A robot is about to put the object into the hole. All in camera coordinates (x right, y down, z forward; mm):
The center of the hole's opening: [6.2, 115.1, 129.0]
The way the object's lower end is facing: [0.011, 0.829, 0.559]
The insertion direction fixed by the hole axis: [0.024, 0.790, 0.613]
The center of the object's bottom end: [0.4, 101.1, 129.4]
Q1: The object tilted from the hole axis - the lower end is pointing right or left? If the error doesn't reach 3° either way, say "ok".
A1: ok
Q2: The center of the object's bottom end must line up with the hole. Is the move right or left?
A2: right
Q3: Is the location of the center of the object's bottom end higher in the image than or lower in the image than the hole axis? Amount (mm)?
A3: higher, 8.9 mm
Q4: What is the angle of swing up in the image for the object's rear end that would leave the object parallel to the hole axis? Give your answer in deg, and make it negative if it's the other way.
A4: -4
